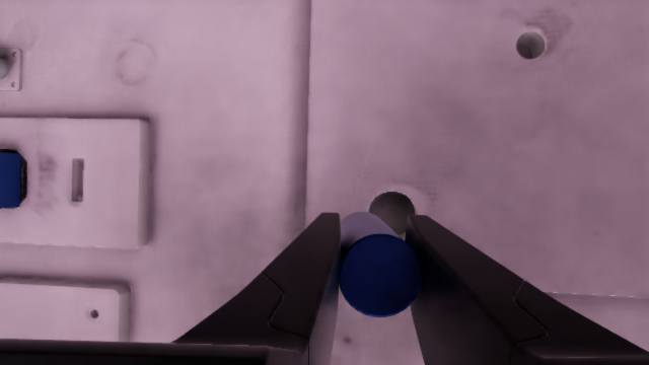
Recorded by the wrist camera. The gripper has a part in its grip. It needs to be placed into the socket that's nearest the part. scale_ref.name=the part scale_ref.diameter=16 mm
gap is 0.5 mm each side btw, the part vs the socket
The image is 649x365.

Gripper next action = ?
Tilt the part's tail end 7° to the left, pivoting on its leading end. Shift the part 9.3 mm to the right and 4.7 mm toward the top of the picture. Then push it straight in.
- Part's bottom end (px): (361, 238)
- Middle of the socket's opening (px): (392, 216)
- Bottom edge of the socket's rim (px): (392, 240)
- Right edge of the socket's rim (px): (417, 216)
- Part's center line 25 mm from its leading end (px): (368, 253)
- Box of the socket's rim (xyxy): [367, 191, 417, 240]
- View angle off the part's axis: 9°
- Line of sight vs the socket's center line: 4°
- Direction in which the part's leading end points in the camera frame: [0.00, -0.03, 1.00]
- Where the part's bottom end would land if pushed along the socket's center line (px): (365, 229)
